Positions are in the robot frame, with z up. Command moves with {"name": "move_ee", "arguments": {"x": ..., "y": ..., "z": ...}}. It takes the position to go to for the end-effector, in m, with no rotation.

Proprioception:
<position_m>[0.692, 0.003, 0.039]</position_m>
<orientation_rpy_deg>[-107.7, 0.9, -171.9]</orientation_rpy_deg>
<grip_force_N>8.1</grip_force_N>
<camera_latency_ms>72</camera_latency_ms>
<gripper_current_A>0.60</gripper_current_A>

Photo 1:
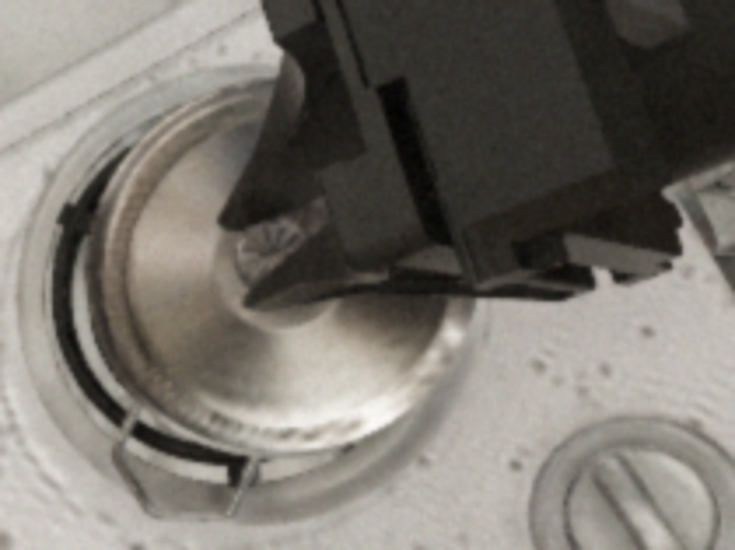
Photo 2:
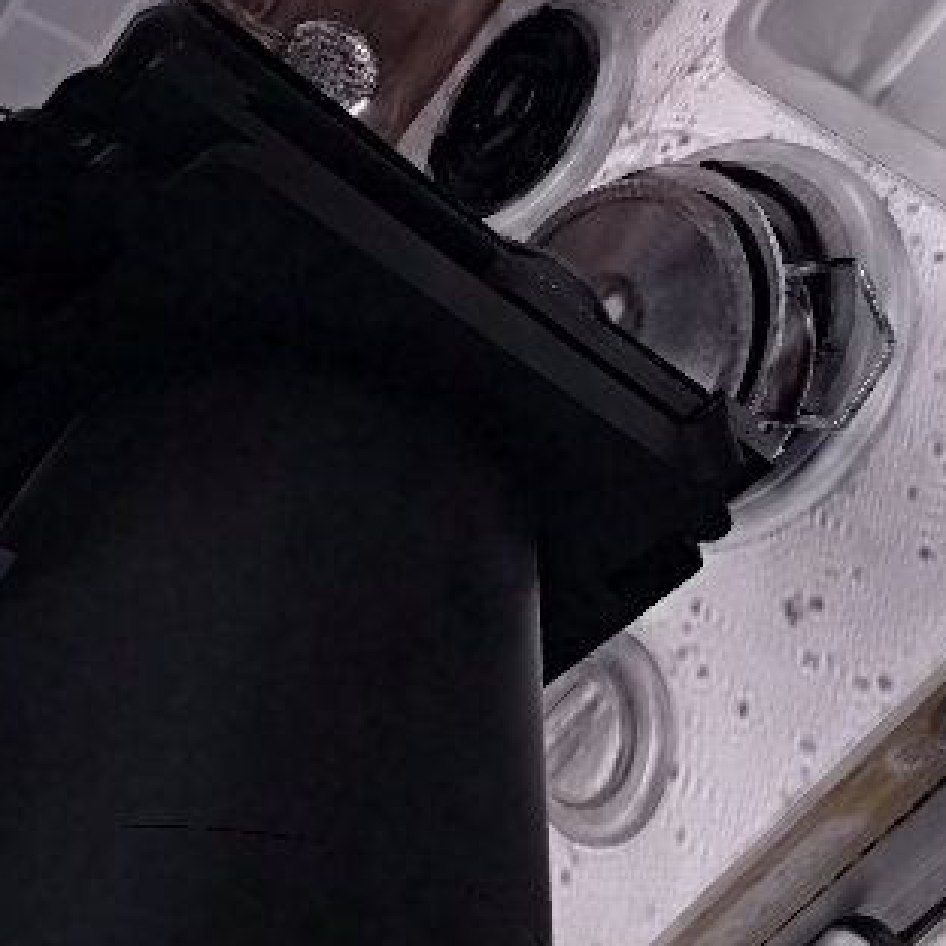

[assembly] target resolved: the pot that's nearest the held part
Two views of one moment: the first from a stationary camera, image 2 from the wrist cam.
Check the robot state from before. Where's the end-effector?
[0.692, 0.003, 0.039]
